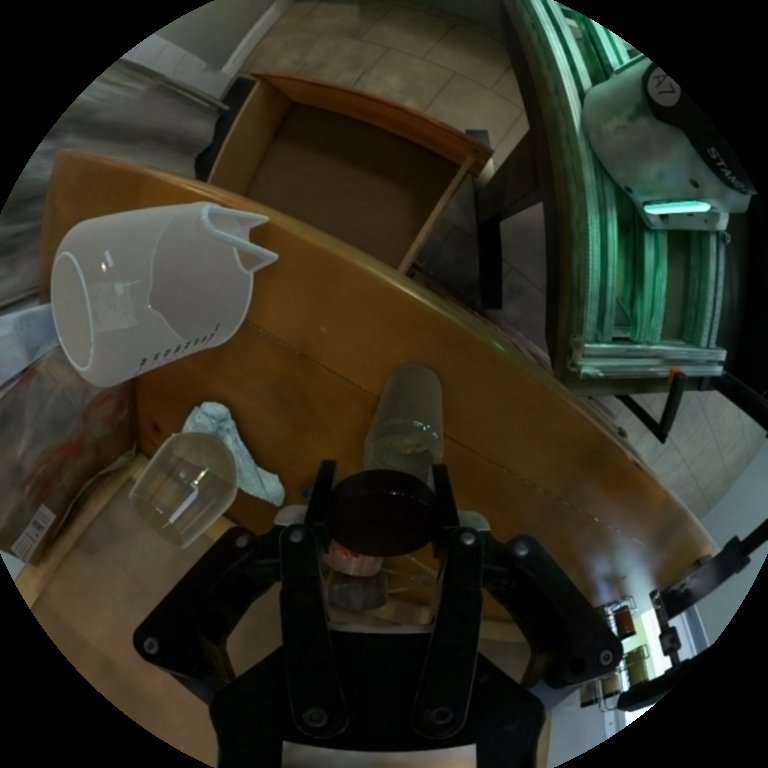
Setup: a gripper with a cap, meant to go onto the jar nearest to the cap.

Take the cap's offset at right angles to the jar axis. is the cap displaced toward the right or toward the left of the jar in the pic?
toward the left

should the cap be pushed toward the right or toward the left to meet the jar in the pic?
toward the right

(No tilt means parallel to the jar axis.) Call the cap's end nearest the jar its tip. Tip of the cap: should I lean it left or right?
Right.

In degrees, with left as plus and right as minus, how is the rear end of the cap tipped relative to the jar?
-8°

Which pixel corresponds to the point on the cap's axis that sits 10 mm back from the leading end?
[382, 526]

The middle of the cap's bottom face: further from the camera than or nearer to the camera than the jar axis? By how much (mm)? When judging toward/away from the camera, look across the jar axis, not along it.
1.6 mm nearer

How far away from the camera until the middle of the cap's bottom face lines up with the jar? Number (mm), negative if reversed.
1.6

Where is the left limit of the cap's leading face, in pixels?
[329, 501]

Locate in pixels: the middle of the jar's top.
[401, 466]

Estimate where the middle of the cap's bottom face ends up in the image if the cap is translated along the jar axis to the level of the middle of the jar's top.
[391, 462]

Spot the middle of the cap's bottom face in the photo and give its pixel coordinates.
[382, 507]

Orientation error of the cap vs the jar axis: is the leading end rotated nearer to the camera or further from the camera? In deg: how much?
1 degree further
